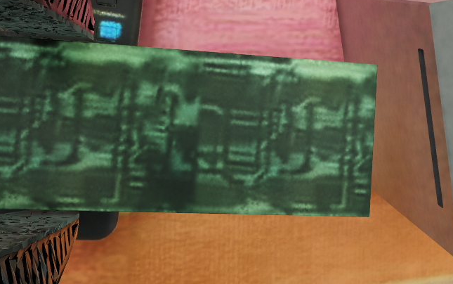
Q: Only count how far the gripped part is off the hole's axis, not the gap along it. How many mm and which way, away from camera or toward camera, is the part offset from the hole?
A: 6.4 mm away from the camera.

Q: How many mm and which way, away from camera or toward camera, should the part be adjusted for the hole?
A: 6.4 mm toward the camera.

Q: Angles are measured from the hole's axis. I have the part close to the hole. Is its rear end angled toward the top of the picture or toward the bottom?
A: Top

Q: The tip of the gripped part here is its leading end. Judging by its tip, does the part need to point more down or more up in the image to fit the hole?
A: up

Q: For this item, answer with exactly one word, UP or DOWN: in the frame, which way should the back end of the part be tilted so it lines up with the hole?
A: DOWN
